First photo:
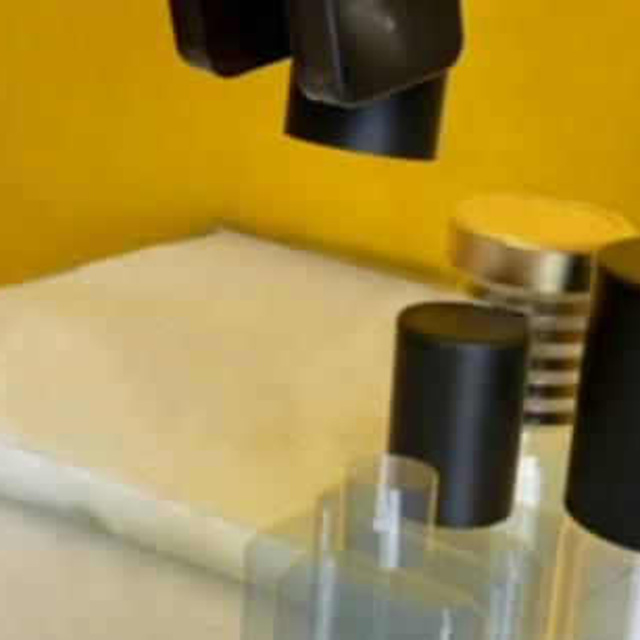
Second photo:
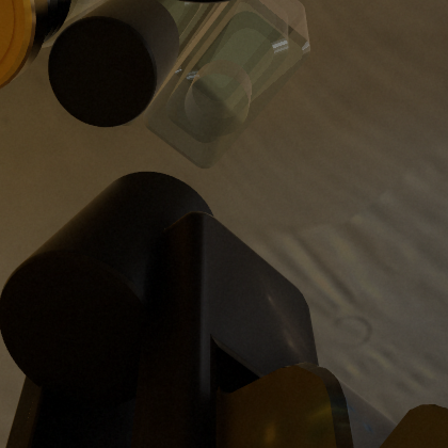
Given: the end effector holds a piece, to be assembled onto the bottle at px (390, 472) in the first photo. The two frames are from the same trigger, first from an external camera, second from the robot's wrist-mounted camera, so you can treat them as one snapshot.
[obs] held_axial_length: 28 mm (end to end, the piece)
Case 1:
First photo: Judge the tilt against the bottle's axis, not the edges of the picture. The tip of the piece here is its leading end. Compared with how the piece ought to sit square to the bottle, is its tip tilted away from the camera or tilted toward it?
Toward it
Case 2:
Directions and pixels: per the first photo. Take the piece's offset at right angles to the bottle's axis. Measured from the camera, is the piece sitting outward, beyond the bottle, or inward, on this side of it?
Outward
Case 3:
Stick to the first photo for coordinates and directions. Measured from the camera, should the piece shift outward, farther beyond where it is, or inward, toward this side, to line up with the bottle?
Inward
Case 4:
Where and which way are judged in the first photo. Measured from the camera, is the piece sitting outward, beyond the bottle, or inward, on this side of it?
Outward
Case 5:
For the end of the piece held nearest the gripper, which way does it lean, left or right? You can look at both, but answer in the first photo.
right
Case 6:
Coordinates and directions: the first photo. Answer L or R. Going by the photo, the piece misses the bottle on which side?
L
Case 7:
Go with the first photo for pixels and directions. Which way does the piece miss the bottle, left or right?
left
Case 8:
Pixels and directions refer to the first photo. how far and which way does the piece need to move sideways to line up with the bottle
6.9 mm right
